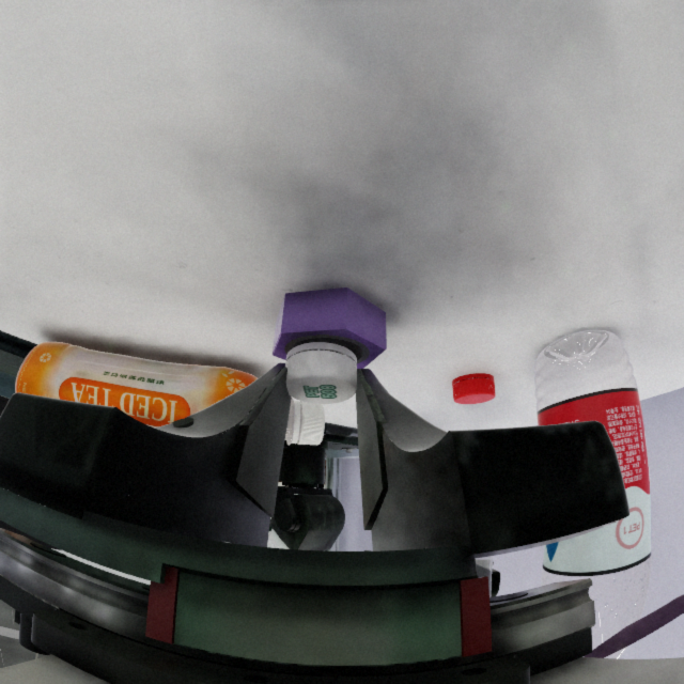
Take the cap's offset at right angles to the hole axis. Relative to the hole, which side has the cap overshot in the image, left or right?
Left
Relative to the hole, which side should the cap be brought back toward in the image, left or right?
Right
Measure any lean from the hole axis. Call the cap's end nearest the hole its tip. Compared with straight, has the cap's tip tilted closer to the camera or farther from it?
Farther from the camera.
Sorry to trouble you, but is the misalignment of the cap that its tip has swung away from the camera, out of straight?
Yes
